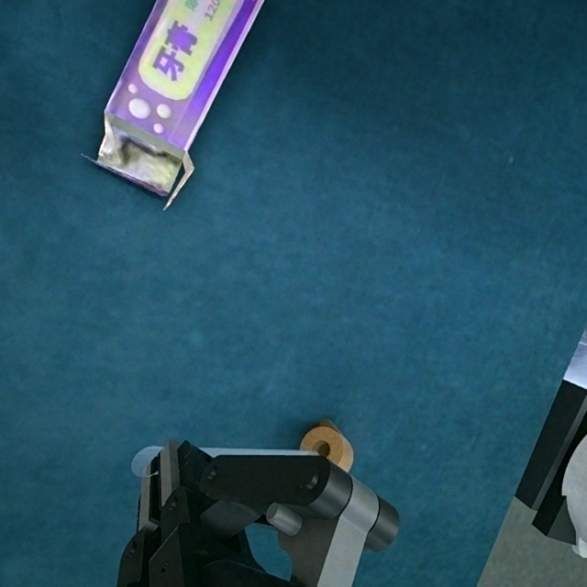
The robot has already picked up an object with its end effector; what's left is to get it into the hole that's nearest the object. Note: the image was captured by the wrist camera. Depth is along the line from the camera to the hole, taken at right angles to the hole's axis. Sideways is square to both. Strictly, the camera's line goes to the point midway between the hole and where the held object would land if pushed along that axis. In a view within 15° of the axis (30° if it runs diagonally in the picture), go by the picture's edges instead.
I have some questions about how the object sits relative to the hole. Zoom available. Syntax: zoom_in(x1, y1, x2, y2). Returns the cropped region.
zoom_in(280, 420, 380, 520)
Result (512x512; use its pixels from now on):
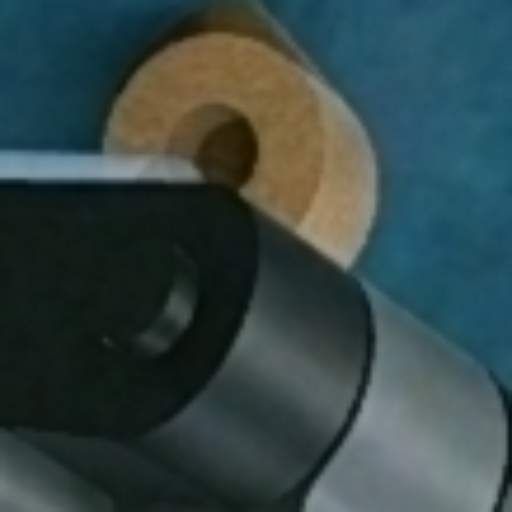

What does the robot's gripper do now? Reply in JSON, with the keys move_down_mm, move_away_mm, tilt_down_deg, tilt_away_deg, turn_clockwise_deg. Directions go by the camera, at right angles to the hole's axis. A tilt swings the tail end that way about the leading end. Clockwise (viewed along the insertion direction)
{"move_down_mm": -8.5, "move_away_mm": 10.7, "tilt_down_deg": -10, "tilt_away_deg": 5, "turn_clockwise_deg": 0}
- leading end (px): (168, 198)
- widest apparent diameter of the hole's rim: 101 px
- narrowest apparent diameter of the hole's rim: 91 px
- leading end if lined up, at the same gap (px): (137, 103)
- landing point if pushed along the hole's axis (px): (242, 240)
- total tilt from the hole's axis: 10.9°
